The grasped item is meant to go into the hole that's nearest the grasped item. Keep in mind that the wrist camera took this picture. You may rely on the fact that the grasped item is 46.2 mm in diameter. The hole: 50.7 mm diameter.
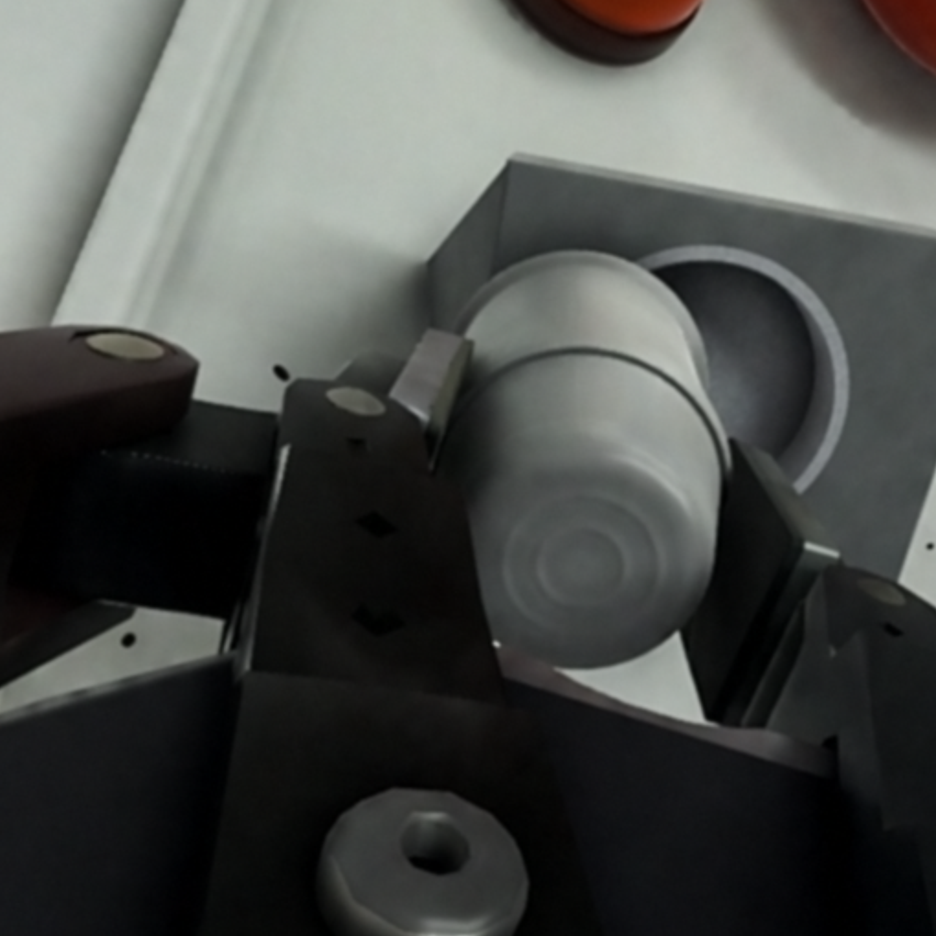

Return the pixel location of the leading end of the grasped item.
[574, 382]
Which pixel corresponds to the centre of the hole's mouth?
[696, 400]
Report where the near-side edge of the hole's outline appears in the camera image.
[660, 266]
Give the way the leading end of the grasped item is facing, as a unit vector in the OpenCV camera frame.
[0.00, -0.36, 0.93]
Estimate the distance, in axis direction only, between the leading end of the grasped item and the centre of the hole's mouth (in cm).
0.5 cm
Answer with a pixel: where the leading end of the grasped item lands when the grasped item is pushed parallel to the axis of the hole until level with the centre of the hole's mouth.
[573, 375]
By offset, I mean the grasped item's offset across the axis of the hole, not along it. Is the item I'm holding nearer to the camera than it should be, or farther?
It's nearer than it should be.
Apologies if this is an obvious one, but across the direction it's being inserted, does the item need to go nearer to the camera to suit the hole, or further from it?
further
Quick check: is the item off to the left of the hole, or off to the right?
It's off to the left.
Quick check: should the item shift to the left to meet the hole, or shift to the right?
It should shift to the right.
